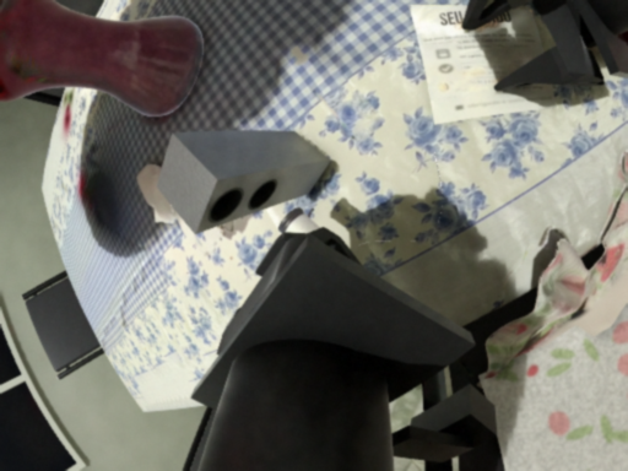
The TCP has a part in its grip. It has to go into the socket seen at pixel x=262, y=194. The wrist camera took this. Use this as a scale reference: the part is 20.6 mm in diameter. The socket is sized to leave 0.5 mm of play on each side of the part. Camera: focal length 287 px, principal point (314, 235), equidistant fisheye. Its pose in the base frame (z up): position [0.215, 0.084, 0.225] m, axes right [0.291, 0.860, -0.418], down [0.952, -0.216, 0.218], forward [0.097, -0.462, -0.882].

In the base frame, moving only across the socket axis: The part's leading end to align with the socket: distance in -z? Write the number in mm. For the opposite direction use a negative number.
-11.0

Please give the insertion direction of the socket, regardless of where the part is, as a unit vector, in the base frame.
[-0.83, -0.55, 0.00]

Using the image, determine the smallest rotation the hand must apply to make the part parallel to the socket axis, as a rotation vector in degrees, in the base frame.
[-1, 1, -1]

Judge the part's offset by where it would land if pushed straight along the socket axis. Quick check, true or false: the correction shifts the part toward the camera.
True

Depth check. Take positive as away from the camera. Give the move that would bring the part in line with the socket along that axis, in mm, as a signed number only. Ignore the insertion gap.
-12.3

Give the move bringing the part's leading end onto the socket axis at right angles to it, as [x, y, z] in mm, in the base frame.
[-3.0, 4.5, 11.0]
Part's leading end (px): (289, 219)
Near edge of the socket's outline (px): (257, 189)
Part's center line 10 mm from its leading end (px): (299, 229)
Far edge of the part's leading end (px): (292, 222)
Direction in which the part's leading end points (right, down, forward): [-0.72, -0.67, 0.20]
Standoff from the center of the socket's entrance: 20.0 mm
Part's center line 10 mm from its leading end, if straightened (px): (299, 229)
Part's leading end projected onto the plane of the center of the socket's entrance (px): (268, 199)
